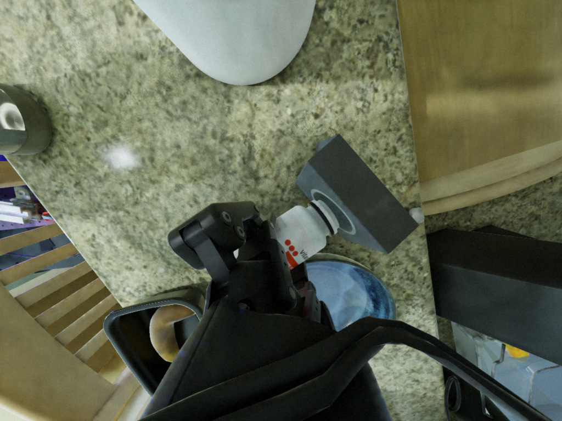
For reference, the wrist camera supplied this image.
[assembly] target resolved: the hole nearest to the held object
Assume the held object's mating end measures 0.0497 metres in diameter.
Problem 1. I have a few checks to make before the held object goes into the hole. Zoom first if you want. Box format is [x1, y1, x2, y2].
[230, 130, 360, 260]
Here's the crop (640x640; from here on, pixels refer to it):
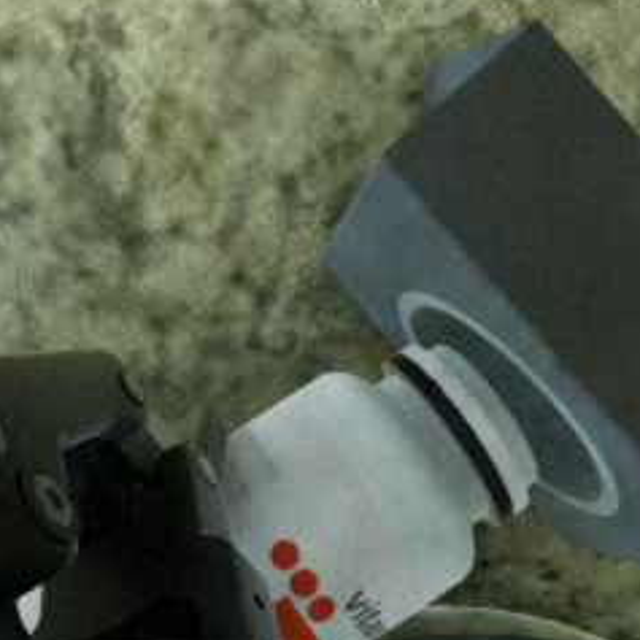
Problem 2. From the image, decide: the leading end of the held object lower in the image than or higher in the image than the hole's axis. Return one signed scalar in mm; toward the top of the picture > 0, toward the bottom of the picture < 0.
0.8
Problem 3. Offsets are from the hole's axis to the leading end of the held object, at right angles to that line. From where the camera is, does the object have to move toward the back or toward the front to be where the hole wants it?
front
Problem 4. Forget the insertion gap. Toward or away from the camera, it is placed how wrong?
Too far away from the camera
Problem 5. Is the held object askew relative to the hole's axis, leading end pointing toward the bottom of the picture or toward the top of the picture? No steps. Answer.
down
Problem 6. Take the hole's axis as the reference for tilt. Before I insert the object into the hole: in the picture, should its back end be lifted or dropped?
Dropped
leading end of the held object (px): (484, 413)
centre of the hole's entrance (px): (499, 404)
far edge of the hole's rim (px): (477, 424)
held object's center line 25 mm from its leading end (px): (383, 480)
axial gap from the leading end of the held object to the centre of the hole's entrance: 2.9 mm
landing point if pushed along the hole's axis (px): (494, 404)
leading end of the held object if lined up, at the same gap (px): (489, 413)
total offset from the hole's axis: 3.2 mm
